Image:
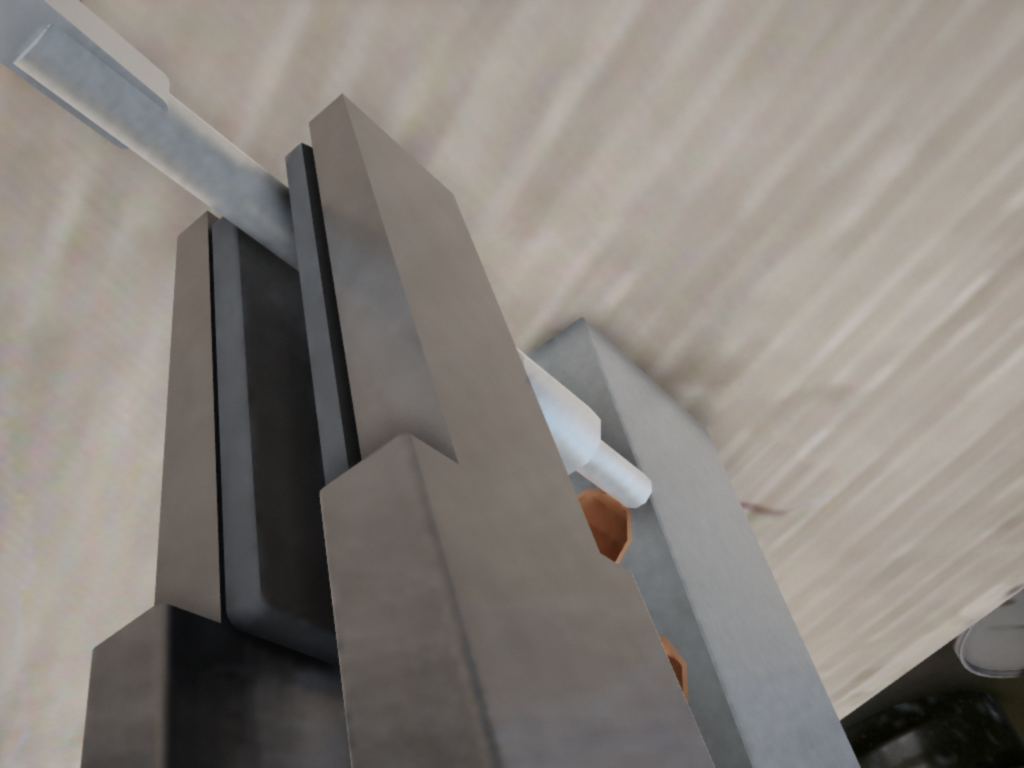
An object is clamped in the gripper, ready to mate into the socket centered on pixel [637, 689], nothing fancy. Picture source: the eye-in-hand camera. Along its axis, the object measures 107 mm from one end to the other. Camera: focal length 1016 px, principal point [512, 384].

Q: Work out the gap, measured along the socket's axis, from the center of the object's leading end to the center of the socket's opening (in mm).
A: 6.8

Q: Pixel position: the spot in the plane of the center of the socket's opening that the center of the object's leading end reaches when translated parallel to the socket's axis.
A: [662, 511]

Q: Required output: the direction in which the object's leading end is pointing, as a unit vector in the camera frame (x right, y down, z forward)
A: [0.59, 0.46, 0.66]

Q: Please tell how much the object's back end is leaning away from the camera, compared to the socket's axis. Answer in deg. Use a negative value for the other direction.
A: 0

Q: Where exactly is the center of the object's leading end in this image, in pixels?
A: [635, 491]

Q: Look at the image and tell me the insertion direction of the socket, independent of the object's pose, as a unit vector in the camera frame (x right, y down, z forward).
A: [0.59, 0.45, 0.66]

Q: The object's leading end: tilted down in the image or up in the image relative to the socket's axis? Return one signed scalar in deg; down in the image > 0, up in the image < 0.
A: 1

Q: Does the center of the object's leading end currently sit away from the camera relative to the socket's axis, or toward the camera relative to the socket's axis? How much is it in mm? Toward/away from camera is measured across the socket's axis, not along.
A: 10.5 mm away

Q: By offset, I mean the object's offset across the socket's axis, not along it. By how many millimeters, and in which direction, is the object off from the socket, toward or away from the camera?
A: 10.5 mm away from the camera

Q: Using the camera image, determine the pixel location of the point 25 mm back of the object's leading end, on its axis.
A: [519, 401]
